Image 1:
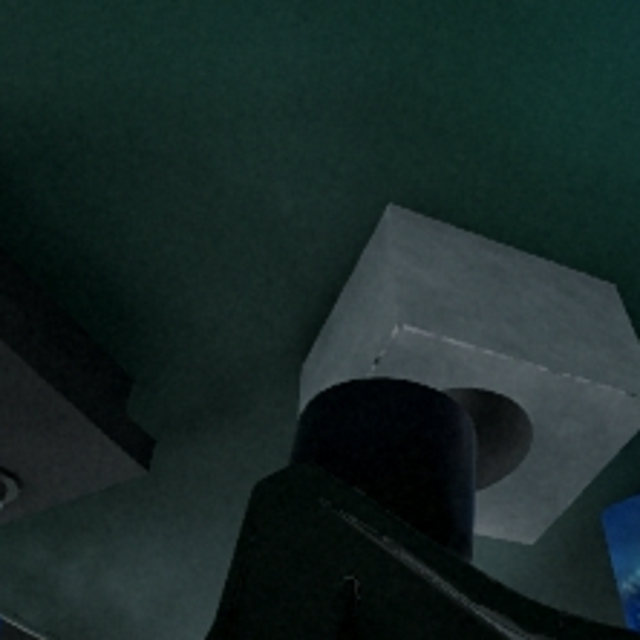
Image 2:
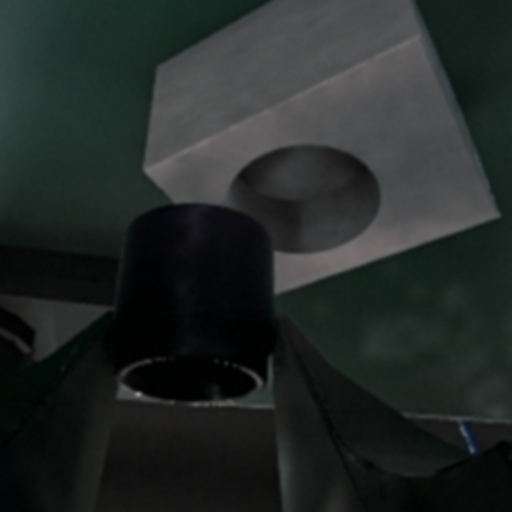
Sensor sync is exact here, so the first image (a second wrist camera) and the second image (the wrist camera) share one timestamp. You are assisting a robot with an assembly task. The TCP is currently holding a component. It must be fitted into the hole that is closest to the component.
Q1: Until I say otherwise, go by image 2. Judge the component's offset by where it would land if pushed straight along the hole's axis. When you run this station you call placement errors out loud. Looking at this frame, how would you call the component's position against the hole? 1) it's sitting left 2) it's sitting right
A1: 1
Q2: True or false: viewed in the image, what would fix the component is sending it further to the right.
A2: True
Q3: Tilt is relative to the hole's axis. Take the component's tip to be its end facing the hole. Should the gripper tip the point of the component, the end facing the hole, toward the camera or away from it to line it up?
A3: Away from it
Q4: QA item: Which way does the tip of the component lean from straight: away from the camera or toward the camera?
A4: The tip leans 10° toward the camera.
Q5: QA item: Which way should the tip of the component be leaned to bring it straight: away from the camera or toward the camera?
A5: The tip should be leaned 10° away from the camera.
